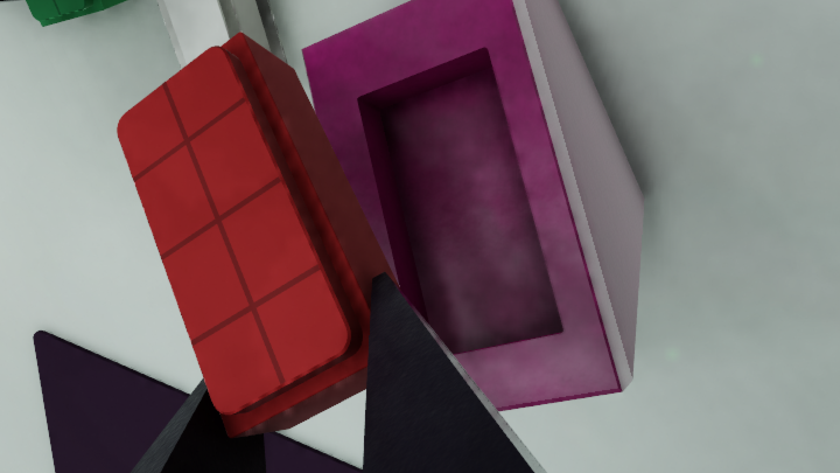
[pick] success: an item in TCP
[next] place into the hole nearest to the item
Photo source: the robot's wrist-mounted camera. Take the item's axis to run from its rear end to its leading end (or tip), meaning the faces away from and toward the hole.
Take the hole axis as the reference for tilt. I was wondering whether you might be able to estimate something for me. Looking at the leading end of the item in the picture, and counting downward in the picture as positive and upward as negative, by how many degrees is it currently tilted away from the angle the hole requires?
+5°
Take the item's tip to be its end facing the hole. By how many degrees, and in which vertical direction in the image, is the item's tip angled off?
5° down
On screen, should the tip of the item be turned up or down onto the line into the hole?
up
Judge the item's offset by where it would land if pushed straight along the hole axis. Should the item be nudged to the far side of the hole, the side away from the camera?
No
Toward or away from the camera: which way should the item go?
Toward the camera
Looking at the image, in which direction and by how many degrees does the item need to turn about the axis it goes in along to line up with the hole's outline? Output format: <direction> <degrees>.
clockwise 15
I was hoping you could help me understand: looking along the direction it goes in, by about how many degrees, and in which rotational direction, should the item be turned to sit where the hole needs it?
15° clockwise
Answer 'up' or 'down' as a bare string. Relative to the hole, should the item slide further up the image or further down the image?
up
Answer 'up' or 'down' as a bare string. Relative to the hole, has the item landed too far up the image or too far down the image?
down
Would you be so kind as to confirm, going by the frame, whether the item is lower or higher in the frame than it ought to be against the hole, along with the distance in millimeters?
Lower, 14 mm
